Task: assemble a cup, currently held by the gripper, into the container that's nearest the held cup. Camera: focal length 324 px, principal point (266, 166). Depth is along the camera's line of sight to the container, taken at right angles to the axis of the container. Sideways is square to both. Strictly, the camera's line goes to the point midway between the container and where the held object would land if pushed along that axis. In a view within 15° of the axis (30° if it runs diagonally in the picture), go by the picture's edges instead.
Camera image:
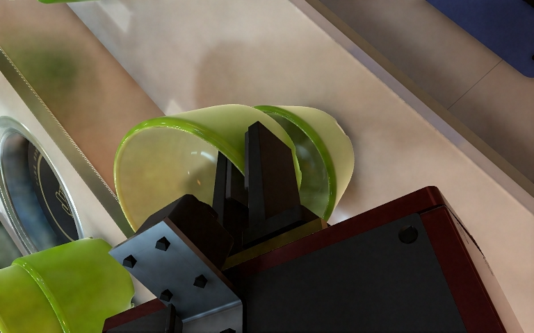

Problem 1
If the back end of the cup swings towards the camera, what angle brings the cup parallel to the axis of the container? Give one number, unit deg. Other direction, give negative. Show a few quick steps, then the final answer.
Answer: Leading end at (243, 163)
50 mm back along its center line: (205, 197)
If it were straight, that would be at (194, 186)
The difference has a component of 3.3 px closer to the camera
At about 1.04 px/mm, that's 3.3 / 1.04 = 3.2 mm
Its back end leans asin(3.2 / 50) = 4° that way, so its leading end points farther from the camera
So: -4
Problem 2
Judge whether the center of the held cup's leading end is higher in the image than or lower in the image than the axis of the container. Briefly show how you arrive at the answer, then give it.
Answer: Leading end at (243, 163), container at (265, 179)
Gap along the axis ≈ 13.1 mm
Pushed straight in, it lands at (254, 159)
Its miss has a component of 22.9 px up in the image
Scale that way ≈ 1.3 px/mm
Offset = 22.9 / 1.3 = 17.6 mm
So: Higher
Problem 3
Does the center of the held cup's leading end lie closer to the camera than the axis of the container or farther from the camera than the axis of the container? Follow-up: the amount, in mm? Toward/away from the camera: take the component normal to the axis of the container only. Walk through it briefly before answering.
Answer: Leading end at (243, 163), container at (265, 179)
Gap along the axis ≈ 13.1 mm
Pushed straight in, it lands at (254, 159)
Its miss has a component of 1.2 px farther from the camera
Scale that way ≈ 1.0 px/mm
Offset = 1.2 / 1.0 = 1.2 mm
So: Farther, 1.2 mm
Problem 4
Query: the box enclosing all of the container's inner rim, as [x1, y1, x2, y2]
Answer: [215, 112, 327, 239]
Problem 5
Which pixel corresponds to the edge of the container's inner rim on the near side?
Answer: (319, 153)
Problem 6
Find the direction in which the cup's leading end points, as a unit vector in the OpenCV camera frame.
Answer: [0.42, -0.42, 0.81]
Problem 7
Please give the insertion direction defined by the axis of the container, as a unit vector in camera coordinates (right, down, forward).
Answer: [0.56, -0.28, 0.78]
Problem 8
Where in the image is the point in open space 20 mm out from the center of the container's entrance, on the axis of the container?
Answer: (250, 187)
